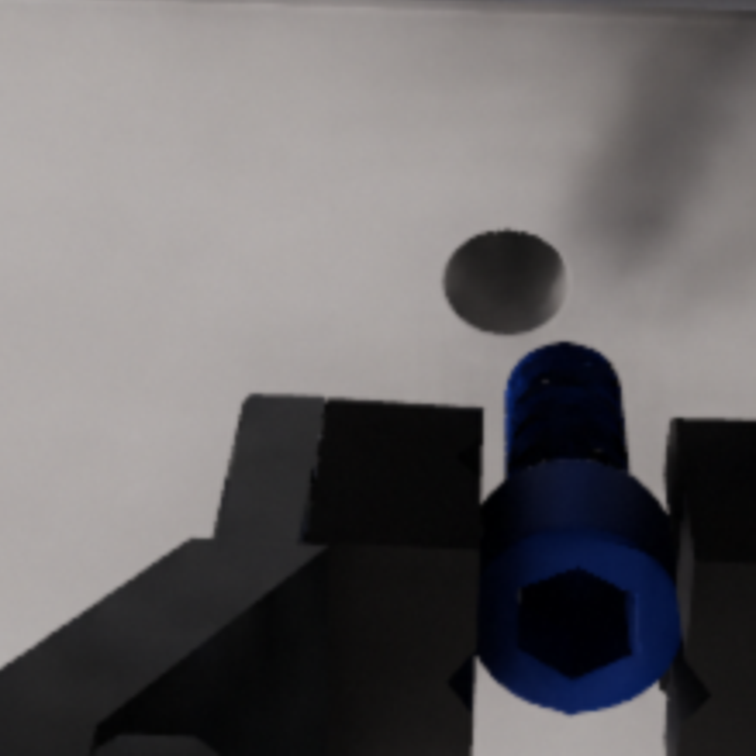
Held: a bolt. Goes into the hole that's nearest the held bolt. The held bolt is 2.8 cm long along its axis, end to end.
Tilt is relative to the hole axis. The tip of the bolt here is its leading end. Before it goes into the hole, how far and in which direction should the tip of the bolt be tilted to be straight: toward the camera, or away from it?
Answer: 9° toward the camera

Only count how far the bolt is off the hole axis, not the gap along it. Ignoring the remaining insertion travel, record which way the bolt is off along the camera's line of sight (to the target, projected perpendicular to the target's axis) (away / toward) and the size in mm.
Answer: Away, 3 mm

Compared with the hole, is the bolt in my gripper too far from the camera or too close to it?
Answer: It's too far from the camera.

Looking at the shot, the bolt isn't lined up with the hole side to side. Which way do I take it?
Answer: Left
